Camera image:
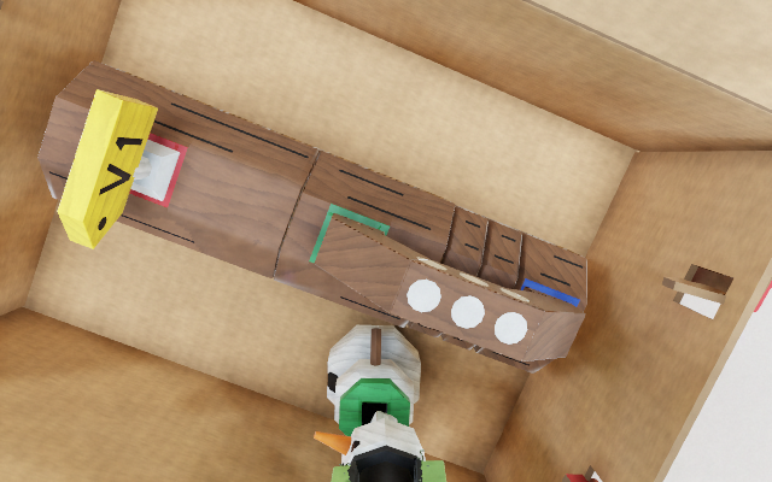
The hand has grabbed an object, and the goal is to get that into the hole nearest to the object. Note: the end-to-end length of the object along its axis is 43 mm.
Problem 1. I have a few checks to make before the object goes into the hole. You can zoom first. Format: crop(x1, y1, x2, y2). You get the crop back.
crop(330, 350, 460, 480)
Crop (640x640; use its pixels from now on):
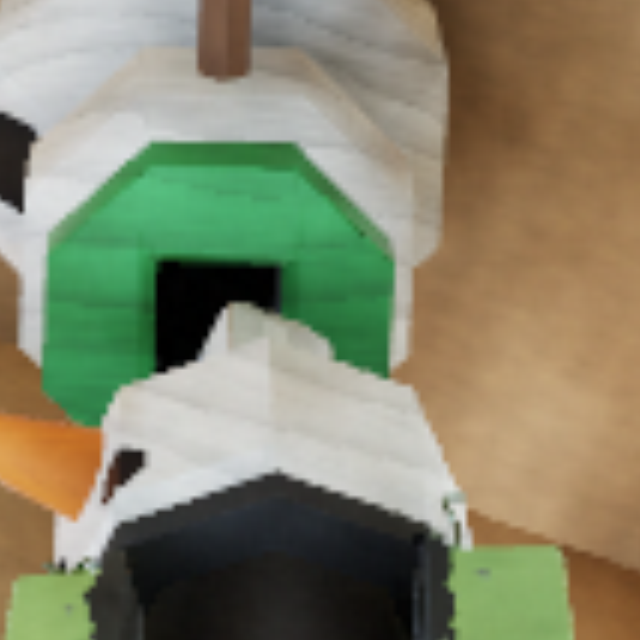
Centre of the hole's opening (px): (218, 329)
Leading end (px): (254, 341)
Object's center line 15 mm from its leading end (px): (261, 487)
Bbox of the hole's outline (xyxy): [143, 260, 292, 396]
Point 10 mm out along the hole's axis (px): (219, 400)
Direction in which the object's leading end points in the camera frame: [-0.04, -0.31, 0.95]
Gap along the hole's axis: 3.6 mm
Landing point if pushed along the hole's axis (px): (253, 317)
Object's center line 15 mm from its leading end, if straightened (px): (259, 456)
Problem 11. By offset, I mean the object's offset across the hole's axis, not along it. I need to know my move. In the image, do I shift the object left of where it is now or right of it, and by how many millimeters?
Left of it, 2.5 mm
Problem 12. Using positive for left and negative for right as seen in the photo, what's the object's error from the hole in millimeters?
-2.5 mm
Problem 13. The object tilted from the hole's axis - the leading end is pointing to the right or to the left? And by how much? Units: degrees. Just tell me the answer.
0°
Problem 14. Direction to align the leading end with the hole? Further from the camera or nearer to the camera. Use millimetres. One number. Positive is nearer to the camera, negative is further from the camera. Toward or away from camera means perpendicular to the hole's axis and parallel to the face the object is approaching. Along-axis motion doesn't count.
-0.8
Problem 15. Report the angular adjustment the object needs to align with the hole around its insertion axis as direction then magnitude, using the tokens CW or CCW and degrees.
CCW 22
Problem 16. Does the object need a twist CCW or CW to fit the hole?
It needs a 22° twist CCW.
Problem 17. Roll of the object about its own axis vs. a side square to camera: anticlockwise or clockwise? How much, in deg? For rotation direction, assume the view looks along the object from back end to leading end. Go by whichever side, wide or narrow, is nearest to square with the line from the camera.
26° clockwise
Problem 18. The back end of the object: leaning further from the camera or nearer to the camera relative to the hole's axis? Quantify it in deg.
9° further
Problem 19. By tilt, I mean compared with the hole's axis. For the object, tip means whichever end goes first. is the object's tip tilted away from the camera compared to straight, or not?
no
